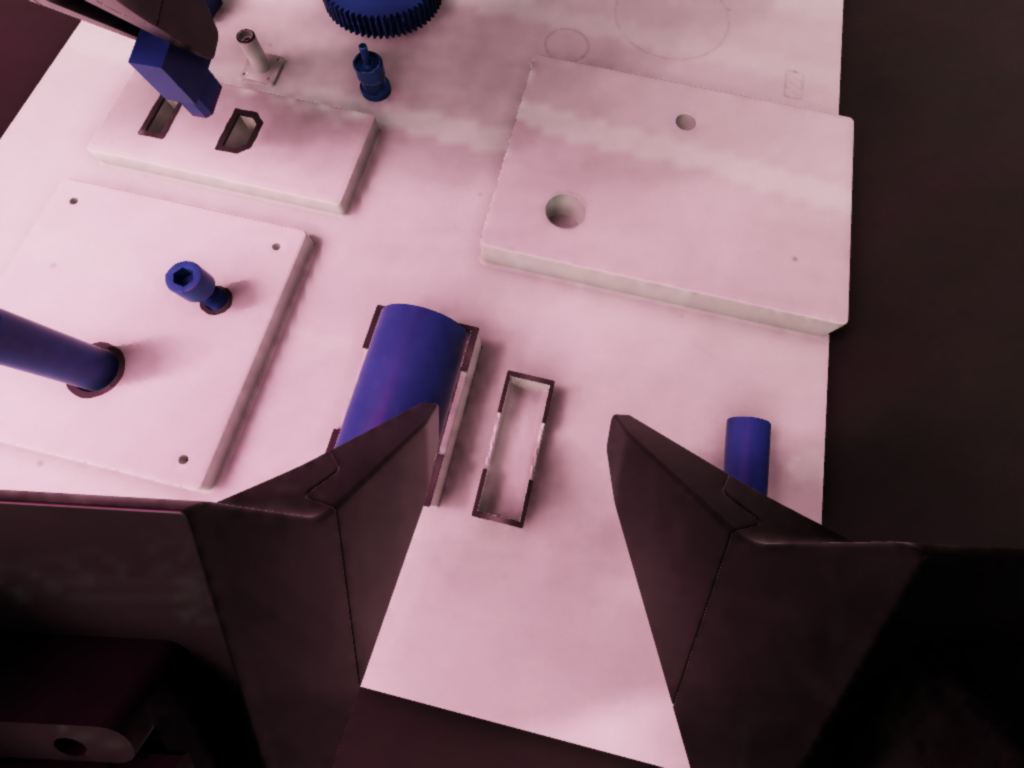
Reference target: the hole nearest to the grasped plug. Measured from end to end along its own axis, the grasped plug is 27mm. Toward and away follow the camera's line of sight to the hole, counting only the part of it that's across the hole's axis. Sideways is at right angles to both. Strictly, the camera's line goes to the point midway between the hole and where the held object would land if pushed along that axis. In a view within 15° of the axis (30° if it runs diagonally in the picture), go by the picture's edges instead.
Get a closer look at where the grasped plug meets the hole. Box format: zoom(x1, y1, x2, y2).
zoom(90, 0, 330, 240)
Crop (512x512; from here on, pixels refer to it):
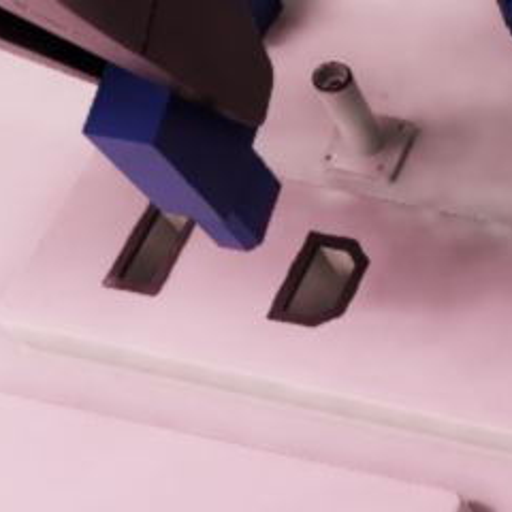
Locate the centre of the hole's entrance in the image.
(322, 280)
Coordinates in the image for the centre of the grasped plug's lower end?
(252, 211)
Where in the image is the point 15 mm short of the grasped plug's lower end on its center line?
(191, 143)
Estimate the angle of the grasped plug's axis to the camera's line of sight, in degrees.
50
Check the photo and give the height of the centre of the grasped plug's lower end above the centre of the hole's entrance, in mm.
20
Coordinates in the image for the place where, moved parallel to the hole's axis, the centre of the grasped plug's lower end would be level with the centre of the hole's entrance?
(313, 296)
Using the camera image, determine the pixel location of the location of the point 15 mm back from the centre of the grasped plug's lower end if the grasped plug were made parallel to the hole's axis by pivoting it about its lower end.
(196, 134)
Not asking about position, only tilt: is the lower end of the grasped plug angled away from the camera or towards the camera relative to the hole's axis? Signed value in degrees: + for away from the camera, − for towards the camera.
4
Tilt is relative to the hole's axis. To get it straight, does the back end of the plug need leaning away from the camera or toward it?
Away from the camera
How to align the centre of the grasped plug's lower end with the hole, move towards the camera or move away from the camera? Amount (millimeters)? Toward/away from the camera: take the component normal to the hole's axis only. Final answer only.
3 mm away
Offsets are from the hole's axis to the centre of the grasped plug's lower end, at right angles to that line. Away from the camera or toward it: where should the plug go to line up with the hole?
Away from it
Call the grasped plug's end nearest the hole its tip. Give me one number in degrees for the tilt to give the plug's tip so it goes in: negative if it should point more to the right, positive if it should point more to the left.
+6°
